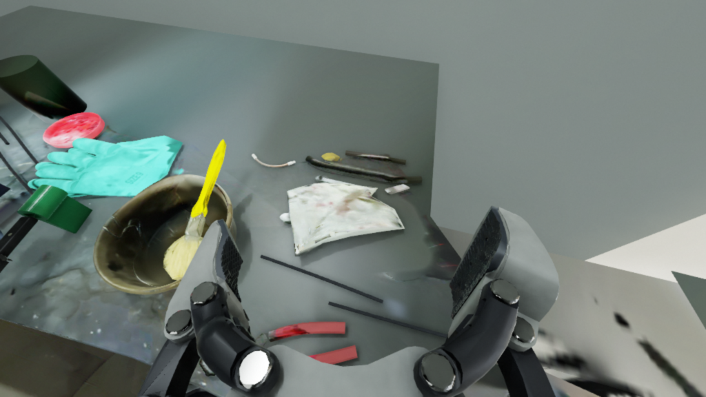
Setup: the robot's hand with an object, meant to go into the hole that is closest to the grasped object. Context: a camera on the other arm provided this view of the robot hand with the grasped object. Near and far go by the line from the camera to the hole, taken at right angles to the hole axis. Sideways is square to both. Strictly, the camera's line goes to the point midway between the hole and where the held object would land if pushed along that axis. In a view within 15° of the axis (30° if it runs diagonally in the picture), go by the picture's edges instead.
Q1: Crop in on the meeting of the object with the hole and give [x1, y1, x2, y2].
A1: [0, 180, 100, 280]
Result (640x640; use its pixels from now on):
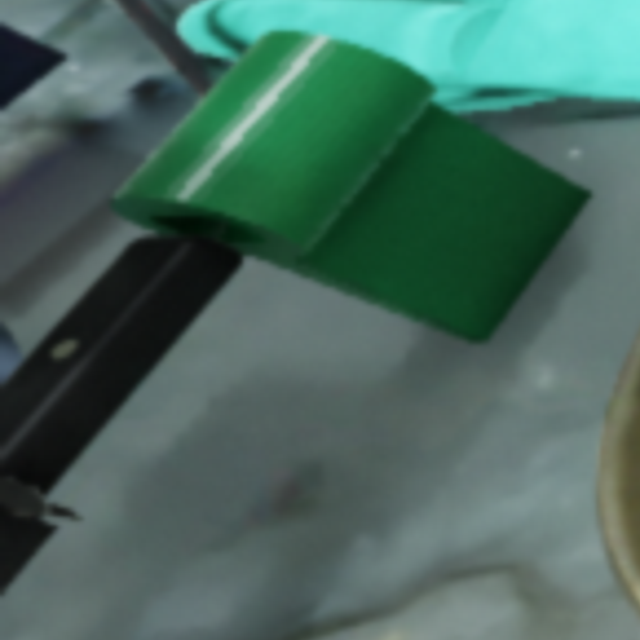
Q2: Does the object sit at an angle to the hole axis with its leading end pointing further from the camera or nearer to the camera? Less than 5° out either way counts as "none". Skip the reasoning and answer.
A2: none
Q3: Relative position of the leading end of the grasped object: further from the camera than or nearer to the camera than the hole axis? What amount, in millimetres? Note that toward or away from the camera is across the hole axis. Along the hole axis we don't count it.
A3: Unclear from this view: probably between 2 mm nearer and 11 mm further. A closer look or another angle would help.
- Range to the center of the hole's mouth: 58.6 cm
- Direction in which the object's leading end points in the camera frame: [0.00, -0.83, 0.56]
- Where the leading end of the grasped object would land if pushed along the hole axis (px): (207, 229)
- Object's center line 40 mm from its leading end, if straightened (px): (56, 405)
